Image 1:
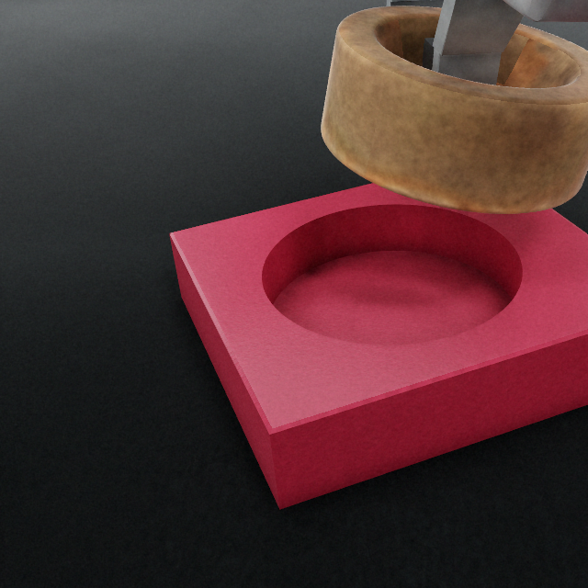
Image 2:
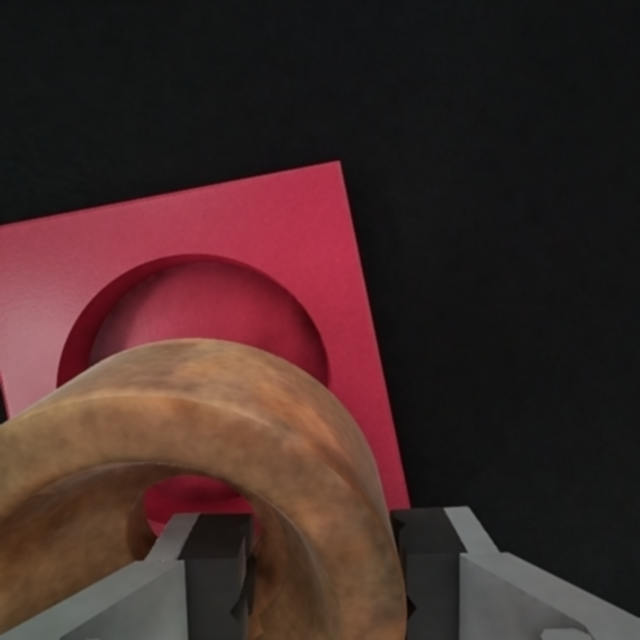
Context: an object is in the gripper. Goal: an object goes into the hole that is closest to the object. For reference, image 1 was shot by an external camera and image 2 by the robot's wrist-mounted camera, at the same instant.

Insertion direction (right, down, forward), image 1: [0.08, 0.82, 0.56]
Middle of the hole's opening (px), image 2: (195, 390)
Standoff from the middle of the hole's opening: 30.9 mm
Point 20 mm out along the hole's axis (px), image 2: (176, 402)
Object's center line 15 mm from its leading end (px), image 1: (462, 103)
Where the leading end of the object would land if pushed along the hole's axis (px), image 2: (228, 463)
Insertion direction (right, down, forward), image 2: [-0.04, 0.00, 1.00]
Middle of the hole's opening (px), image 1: (389, 265)

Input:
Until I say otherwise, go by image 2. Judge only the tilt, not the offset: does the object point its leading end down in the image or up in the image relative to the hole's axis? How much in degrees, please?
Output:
12° up

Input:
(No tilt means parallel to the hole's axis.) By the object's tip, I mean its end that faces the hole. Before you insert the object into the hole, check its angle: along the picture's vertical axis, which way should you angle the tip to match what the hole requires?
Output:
Down

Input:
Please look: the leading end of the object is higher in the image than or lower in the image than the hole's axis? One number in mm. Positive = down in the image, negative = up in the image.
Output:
21.1
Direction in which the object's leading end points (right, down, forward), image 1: [-0.13, 0.82, 0.56]
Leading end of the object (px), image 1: (449, 151)

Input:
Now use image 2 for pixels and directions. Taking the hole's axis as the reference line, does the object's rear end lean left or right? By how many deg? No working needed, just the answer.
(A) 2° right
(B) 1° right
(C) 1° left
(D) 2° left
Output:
D

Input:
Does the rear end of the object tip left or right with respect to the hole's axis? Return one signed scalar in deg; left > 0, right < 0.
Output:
2
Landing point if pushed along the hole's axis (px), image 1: (447, 240)
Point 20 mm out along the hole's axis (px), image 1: (388, 208)

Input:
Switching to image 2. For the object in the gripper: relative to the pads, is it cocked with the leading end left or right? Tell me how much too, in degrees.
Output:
Hard to tell from this view: somewhere between 22° left and 18° right. A closer look or another angle would help.
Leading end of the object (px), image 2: (205, 506)

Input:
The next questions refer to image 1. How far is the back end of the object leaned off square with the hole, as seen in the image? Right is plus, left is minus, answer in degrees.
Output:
12°

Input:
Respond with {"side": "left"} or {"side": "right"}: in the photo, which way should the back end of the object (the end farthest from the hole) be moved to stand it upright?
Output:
{"side": "left"}
